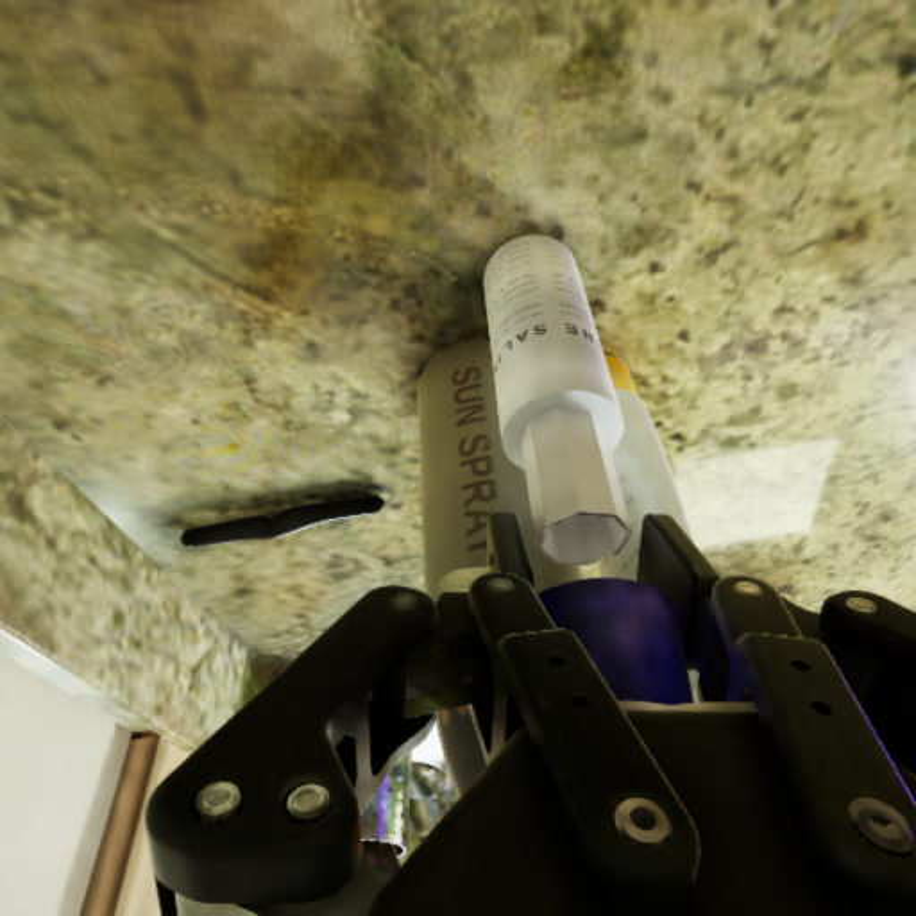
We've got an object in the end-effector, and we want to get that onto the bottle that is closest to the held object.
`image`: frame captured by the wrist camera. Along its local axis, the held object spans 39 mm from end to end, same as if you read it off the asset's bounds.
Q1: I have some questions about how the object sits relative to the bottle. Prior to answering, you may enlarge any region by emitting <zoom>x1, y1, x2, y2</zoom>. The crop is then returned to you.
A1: <zoom>520, 450, 760, 690</zoom>
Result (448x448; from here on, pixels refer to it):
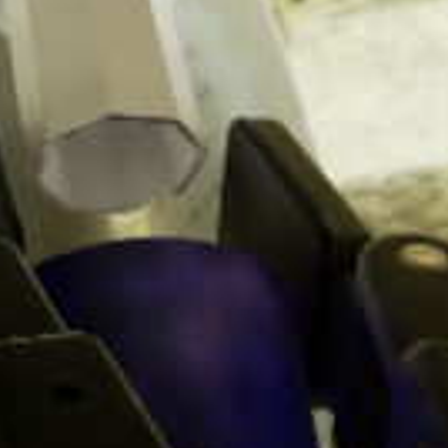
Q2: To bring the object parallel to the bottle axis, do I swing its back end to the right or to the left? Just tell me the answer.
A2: right
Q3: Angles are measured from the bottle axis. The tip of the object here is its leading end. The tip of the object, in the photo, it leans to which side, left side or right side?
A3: right
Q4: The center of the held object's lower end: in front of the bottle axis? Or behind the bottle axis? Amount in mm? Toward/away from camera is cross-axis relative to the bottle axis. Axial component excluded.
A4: 0.5 mm behind
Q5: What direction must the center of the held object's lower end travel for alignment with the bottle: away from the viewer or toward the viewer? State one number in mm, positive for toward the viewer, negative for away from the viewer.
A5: 0.5
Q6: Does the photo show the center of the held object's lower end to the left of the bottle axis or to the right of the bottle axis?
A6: left
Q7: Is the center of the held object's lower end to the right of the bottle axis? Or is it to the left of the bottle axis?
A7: left
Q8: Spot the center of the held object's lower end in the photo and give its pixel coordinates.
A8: [138, 309]
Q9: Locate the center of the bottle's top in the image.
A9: [118, 166]
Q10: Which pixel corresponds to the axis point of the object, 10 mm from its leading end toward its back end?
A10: [148, 387]
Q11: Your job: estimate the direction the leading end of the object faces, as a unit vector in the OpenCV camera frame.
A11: [0.01, -0.75, 0.66]
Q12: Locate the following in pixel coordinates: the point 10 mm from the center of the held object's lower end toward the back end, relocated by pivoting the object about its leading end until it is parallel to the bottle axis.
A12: [153, 387]
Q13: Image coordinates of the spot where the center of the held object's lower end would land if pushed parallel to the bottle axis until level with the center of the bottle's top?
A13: [110, 170]
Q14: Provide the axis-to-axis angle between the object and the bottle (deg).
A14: 3
